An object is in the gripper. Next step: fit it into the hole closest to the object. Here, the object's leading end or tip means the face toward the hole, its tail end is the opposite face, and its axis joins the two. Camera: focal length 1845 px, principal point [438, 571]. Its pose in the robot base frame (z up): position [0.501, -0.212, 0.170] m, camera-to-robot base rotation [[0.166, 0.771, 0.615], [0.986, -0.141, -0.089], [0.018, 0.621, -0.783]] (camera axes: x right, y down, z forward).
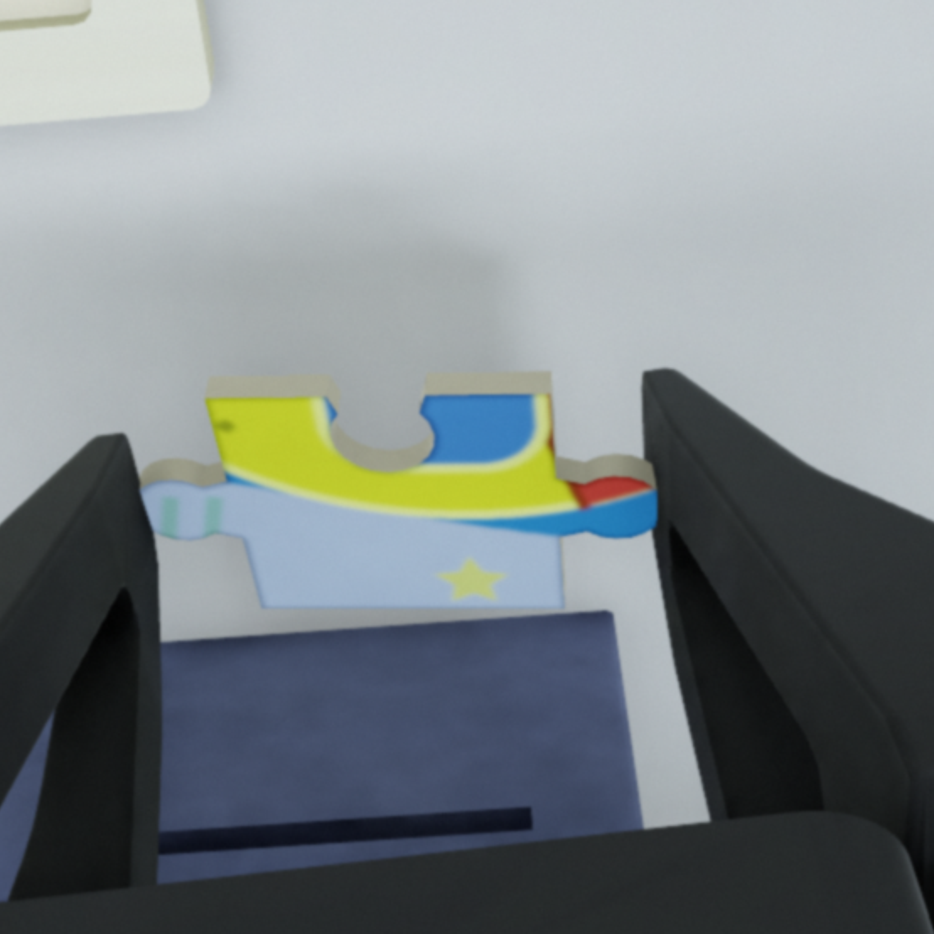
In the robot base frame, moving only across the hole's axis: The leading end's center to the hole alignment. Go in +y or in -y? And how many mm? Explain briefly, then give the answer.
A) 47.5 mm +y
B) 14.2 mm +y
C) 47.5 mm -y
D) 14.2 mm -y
Move right ≈ -14.1 mm, along [0.09, 0.99, -0.12]
Move away from the camera ≈ 2.2 mm, along [-0.01, -0.12, -0.99]
y: -14.1 × 0.99 + 2.2 × -0.12 = -14.2 mm
Final answer: D

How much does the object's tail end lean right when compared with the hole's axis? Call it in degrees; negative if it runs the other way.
-3

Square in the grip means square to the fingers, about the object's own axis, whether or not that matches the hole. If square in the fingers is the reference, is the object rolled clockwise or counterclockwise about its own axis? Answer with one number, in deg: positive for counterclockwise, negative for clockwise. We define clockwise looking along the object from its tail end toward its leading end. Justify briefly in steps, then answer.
Across its leading end, its midline runs from [263, 597] to [565, 597]
Square in the fingers, that would run from [262, 615] to [564, 579]
So it's rolled about 9° clockwise
Final answer: -9

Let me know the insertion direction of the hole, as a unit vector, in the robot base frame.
[1.00, -0.09, 0.00]

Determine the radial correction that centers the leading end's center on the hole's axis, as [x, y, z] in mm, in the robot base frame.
[-1.3, -14.2, -0.6]

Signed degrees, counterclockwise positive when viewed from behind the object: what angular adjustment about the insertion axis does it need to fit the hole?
+6

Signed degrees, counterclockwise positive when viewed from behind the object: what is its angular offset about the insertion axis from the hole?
-6

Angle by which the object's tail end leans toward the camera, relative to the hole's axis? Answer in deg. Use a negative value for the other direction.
+12

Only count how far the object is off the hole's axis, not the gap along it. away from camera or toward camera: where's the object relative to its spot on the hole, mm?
toward camera, 2.2 mm

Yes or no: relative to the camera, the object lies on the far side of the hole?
No

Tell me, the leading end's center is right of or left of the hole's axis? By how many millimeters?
14.1 mm right

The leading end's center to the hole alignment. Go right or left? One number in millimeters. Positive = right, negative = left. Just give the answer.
-14.1

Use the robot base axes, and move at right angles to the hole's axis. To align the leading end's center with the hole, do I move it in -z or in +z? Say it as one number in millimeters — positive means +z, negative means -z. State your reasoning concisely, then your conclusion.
Move right ≈ -14.1 mm, along [0.09, 0.99, -0.12]
Move away from the camera ≈ 2.2 mm, along [-0.01, -0.12, -0.99]
z: -14.1 × -0.12 + 2.2 × -0.99 = -0.5 mm
Final answer: -0.5

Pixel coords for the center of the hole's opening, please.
[304, 833]

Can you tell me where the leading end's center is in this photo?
[412, 597]

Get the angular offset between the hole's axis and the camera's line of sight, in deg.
44

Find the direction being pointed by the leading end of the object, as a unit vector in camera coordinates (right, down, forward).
[0.09, 0.63, 0.77]

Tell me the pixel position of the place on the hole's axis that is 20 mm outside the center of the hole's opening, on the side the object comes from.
[279, 694]

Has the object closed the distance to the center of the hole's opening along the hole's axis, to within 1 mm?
No

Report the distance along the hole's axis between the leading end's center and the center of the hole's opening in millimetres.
31.5 mm

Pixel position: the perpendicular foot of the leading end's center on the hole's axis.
[263, 604]

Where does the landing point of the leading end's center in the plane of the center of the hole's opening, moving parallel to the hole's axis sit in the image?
[438, 828]
